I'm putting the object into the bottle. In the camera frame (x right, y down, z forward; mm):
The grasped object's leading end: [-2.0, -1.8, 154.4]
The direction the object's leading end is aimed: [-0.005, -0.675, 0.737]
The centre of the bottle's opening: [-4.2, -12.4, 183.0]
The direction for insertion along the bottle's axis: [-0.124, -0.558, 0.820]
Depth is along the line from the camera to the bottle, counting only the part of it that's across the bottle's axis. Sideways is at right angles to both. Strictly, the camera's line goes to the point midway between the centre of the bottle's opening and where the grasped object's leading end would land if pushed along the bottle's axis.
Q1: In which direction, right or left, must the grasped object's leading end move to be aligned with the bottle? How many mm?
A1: 0.3 mm right
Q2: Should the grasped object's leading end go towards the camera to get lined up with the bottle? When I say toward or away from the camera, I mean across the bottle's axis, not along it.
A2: no
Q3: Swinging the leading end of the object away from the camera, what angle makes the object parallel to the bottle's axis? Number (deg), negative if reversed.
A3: +7
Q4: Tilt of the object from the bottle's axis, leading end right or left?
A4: right
